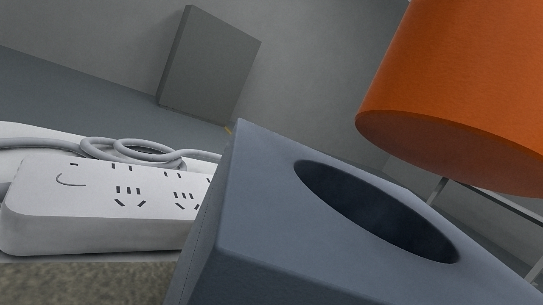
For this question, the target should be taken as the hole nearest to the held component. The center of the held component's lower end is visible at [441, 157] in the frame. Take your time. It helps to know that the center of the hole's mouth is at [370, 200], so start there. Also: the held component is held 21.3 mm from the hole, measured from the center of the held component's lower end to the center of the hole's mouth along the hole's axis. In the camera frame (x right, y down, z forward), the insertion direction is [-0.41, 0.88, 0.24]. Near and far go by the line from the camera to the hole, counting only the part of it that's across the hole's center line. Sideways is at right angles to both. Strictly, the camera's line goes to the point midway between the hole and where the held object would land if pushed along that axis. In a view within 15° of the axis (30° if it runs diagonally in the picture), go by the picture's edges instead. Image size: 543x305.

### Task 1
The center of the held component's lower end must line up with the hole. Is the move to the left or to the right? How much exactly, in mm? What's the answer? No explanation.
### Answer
9.8 mm left
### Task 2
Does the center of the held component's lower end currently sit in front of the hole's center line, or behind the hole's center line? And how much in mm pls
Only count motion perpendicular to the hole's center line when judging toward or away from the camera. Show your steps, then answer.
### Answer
Bottom at [441, 157], hole at [370, 200]
Gap along the axis ≈ 21.3 mm
Pushed straight in, it lands at [398, 224]
Its miss has a component of 5.1 px toward the viewer
Scale that way ≈ 0.81 px/mm
Offset = 5.1 / 0.81 = 6.3 mm
Final answer: 6.3 mm in front
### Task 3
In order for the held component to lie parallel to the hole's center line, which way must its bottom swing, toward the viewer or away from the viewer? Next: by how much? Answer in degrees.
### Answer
15° away
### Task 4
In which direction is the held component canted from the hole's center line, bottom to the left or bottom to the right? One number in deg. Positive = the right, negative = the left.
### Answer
6
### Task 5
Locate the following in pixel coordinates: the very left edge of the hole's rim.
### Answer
[300, 159]
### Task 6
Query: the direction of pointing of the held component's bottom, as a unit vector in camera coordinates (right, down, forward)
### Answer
[-0.44, 0.90, -0.04]
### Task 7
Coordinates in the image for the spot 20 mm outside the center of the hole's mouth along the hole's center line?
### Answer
[403, 144]
